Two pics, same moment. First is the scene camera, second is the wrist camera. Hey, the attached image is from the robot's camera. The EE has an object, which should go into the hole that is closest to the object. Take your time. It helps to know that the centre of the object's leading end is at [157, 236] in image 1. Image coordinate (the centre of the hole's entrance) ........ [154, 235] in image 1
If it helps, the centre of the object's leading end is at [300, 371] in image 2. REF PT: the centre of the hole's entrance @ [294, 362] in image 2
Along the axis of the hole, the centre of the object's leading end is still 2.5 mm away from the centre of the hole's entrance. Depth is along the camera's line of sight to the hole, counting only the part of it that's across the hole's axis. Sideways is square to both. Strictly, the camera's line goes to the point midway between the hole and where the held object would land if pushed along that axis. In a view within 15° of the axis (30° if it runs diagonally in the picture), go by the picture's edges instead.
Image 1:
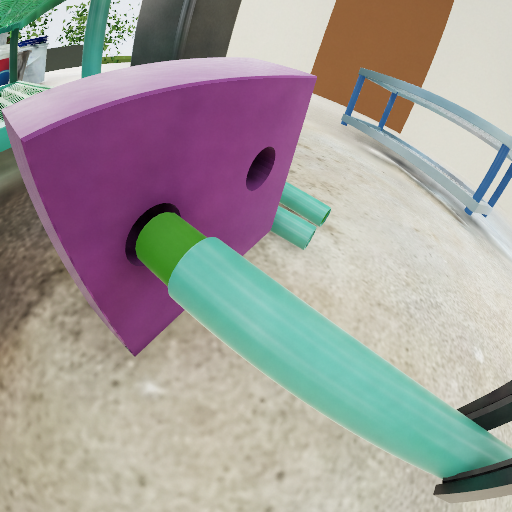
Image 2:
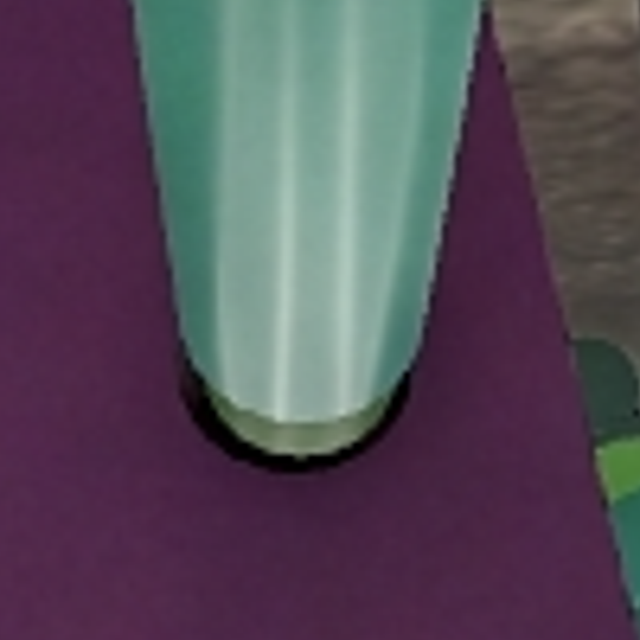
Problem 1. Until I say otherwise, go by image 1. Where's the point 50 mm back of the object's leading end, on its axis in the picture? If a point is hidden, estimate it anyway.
[277, 333]
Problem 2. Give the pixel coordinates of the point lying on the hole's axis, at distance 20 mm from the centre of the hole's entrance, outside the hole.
[194, 267]
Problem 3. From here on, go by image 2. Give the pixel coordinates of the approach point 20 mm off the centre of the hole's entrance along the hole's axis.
[294, 306]
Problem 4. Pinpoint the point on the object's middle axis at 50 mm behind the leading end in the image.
[303, 175]
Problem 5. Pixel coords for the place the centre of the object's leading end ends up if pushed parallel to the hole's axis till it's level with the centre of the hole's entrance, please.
[300, 377]
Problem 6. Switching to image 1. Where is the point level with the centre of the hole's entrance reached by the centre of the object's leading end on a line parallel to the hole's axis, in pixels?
[153, 232]
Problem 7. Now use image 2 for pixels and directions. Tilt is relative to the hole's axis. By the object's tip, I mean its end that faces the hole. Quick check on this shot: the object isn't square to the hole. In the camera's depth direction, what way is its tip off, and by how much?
Toward the camera, 3°
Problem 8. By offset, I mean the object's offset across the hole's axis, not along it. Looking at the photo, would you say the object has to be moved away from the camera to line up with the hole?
Yes
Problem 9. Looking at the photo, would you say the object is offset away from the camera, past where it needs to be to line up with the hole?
No
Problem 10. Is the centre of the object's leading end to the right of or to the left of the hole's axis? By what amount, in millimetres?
Right, 1 mm
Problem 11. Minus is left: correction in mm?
-1 mm
